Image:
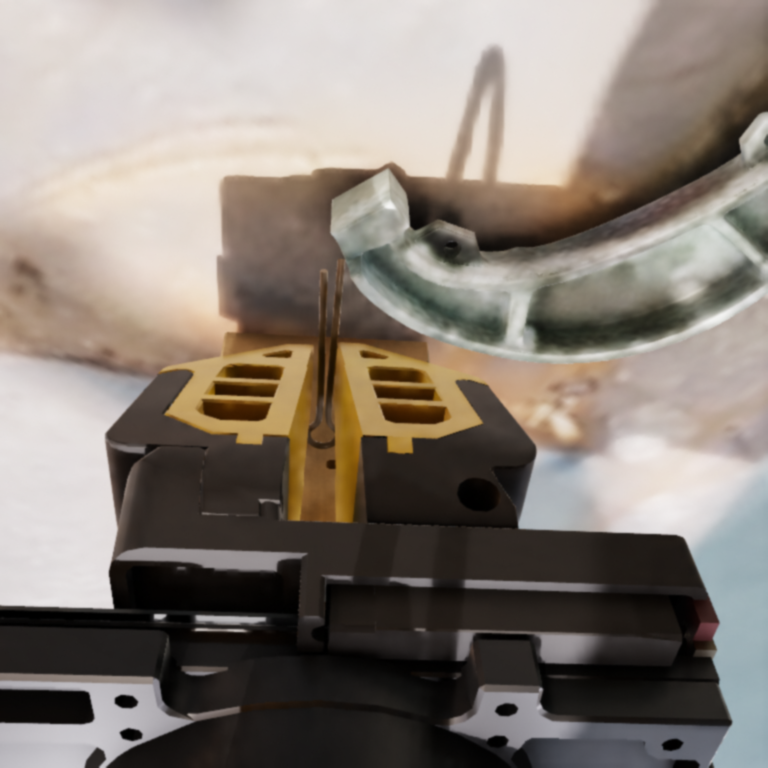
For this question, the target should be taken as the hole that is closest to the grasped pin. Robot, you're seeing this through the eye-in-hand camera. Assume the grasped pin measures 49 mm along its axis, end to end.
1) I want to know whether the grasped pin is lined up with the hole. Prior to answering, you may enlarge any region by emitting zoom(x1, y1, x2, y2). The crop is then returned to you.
zoom(250, 330, 410, 490)
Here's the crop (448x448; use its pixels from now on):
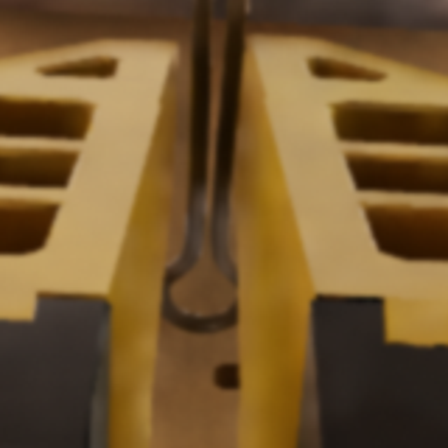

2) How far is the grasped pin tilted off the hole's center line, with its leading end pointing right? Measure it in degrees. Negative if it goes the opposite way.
0

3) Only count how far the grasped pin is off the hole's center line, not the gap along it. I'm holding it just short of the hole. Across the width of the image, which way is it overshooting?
To the left.

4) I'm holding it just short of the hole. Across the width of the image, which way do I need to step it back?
To the right.

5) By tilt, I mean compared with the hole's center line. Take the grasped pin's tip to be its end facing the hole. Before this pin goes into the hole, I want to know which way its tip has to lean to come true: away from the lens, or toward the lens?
Away from the lens

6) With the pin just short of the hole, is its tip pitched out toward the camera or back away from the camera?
Out toward the camera
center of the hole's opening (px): [271, 377]
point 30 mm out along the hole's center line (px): [293, 88]
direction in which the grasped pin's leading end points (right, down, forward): [-0.08, 0.79, 0.61]
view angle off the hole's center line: 46 deg
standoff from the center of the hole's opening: 4.6 mm
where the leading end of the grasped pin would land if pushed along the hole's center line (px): [199, 372]
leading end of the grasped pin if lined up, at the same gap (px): [274, 336]
